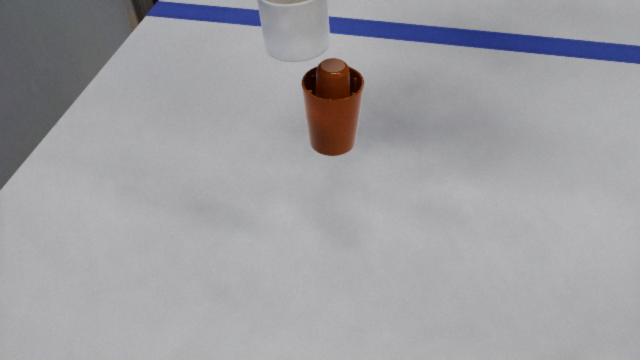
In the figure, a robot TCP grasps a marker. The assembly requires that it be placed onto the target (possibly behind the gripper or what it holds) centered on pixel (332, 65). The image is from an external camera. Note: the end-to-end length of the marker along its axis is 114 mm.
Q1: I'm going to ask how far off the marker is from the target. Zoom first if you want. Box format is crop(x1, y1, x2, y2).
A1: crop(250, 0, 400, 150)
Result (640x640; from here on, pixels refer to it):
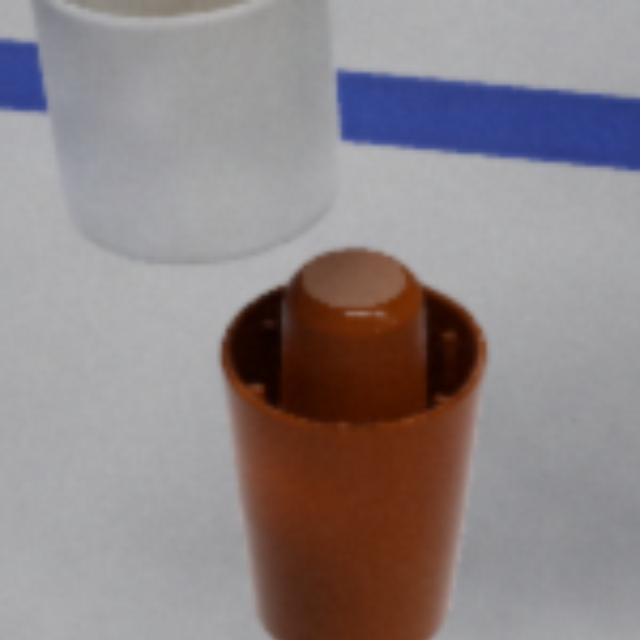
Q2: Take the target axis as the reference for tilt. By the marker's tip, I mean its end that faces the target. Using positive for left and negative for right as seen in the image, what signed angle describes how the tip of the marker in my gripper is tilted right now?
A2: -3°
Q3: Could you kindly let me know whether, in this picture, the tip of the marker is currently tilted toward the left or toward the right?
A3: The tip is tilted toward the right.
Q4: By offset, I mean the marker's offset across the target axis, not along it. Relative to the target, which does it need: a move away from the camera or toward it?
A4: toward
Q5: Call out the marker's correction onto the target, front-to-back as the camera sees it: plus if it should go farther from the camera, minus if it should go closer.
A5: -2 mm
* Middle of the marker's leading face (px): (203, 190)
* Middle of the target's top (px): (353, 278)
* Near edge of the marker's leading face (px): (201, 267)
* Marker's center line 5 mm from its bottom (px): (195, 119)
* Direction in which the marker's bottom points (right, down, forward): [0.07, 0.70, 0.71]
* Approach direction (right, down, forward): [0.01, 0.68, 0.73]
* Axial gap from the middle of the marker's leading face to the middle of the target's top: 6 mm
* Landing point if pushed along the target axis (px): (206, 265)
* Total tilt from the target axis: 3 degrees
